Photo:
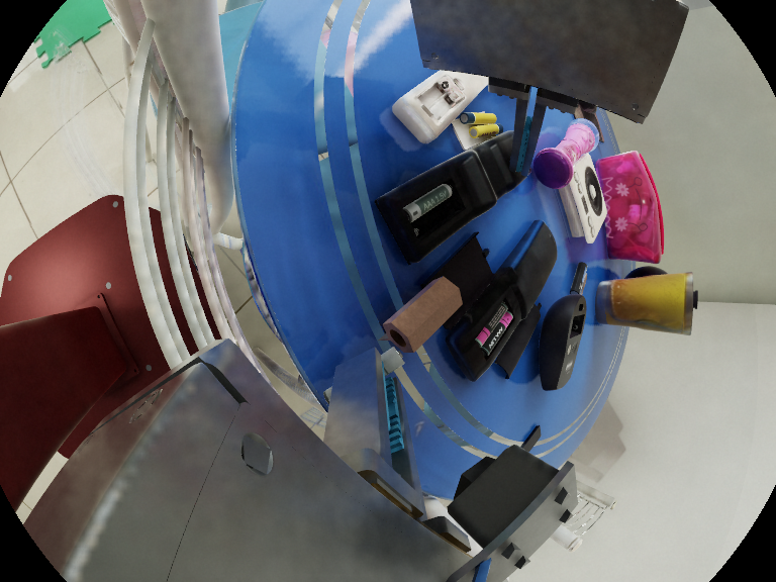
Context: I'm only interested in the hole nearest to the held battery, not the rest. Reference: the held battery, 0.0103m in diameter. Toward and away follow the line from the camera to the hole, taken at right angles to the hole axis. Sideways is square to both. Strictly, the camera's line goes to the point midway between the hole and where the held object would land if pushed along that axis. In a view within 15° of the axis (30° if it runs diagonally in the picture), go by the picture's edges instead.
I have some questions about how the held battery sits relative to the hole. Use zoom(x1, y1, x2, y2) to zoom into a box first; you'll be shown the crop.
zoom(340, 280, 450, 390)
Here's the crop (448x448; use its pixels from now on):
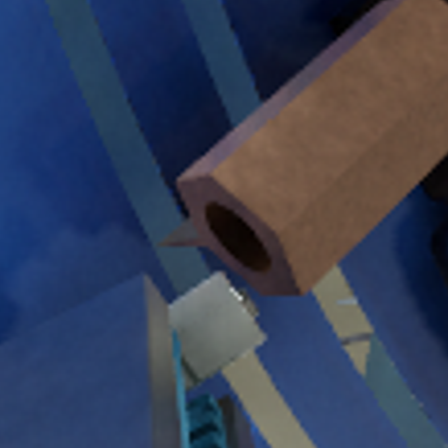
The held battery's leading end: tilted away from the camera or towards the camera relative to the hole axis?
towards
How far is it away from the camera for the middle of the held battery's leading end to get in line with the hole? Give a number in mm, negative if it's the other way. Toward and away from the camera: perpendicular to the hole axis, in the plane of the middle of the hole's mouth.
+4.4
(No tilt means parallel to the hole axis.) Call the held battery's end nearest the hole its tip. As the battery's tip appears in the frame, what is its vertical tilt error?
Tip tilted down
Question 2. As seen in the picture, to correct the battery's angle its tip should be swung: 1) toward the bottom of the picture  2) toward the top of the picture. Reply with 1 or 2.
2
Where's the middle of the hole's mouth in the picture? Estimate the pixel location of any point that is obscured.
(237, 238)
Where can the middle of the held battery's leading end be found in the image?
(251, 299)
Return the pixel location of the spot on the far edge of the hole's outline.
(226, 249)
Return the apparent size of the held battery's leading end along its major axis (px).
81
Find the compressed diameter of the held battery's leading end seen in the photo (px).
1
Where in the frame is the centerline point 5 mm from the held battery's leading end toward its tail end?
(217, 322)
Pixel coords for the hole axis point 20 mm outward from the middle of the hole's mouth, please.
(125, 339)
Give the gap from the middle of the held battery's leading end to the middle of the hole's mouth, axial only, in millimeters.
5.9
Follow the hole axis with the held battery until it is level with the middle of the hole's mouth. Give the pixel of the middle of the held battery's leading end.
(283, 269)
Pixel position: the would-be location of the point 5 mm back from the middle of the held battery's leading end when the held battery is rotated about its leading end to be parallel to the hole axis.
(223, 326)
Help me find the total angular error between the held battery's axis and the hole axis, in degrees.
21
